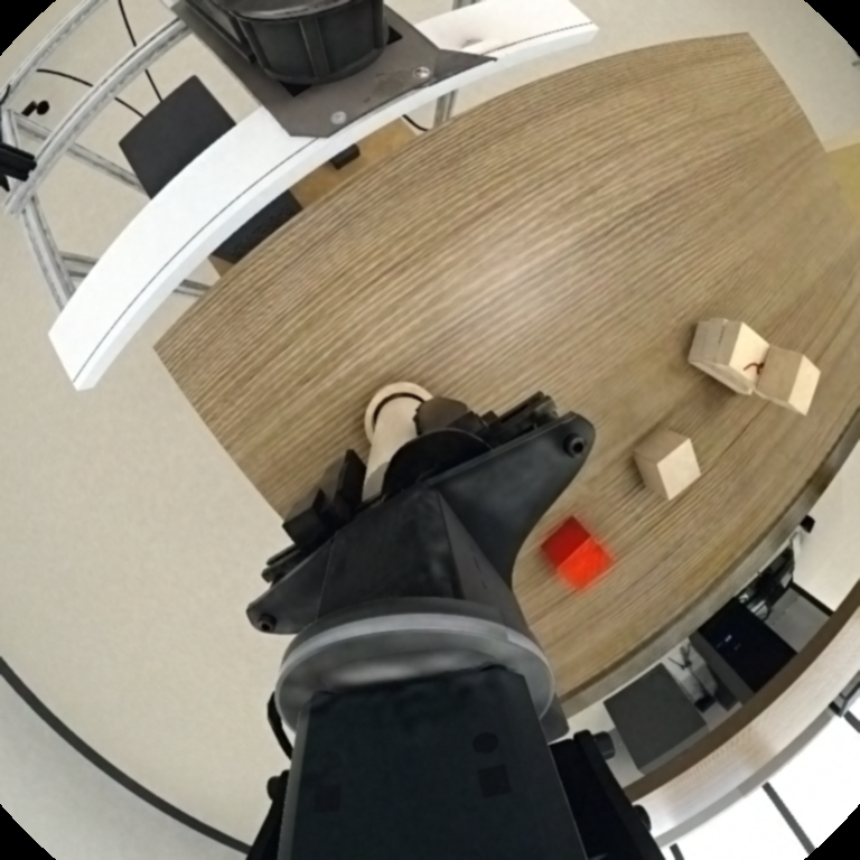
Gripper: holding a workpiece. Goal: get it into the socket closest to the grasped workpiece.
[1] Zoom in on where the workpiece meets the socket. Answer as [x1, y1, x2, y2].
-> [350, 350, 480, 480]
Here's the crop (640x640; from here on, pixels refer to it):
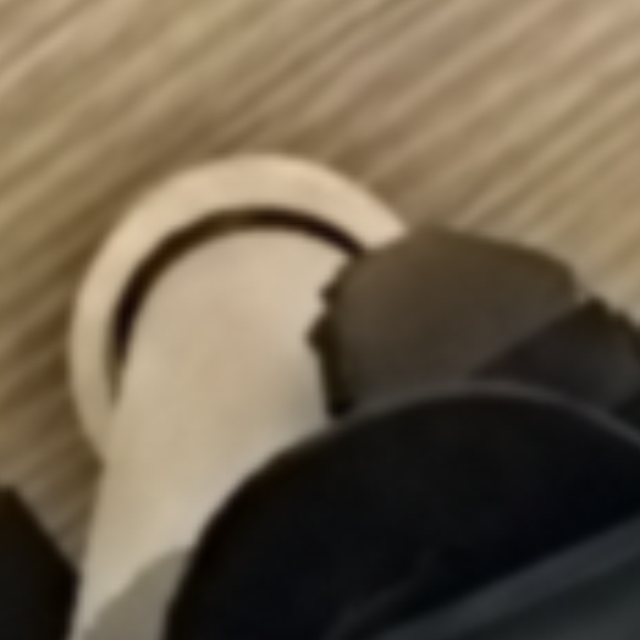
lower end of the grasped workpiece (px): x=265, y=363
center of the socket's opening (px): x=259, y=359
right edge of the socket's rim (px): x=413, y=357
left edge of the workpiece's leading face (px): x=128, y=366
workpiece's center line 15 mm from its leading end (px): x=267, y=403
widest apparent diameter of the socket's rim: 306 px
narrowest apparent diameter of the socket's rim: 298 px
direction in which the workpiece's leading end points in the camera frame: [-0.08, -0.27, 0.96]
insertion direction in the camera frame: [-0.06, -0.21, 0.97]
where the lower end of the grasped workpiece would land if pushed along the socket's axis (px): x=265, y=360
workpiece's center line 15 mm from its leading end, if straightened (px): x=265, y=394
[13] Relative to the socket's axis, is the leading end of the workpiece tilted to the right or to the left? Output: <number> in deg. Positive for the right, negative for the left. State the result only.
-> -1
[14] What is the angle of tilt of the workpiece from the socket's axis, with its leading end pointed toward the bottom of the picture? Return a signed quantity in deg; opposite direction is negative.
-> -3
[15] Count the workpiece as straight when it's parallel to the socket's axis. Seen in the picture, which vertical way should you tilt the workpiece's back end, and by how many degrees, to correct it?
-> Up, 3°
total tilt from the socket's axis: 3°
